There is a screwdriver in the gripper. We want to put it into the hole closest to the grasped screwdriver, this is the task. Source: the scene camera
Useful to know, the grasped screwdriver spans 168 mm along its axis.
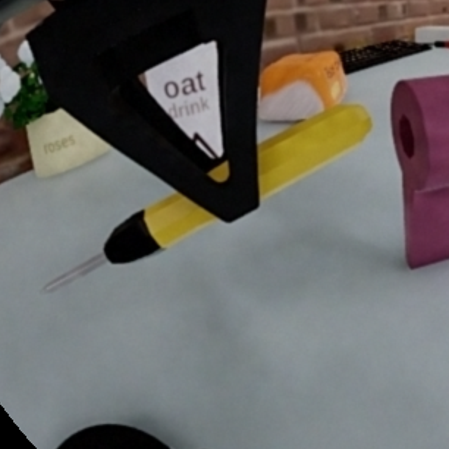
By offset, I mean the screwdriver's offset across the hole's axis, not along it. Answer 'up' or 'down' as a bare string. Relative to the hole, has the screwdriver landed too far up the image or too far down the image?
up
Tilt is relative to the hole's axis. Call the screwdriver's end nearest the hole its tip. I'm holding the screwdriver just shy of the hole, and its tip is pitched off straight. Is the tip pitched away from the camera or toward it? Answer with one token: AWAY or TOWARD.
AWAY
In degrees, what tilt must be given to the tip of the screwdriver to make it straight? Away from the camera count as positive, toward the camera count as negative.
-10°
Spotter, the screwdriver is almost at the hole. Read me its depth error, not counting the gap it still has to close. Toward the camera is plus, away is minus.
+4.4 mm
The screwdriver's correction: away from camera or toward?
Away from the camera.
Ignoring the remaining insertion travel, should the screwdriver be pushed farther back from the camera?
Yes.
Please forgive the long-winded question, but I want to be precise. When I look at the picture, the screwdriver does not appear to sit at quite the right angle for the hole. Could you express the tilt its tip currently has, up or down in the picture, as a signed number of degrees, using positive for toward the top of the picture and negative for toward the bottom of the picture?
+18°
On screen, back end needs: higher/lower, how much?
Higher, 18°
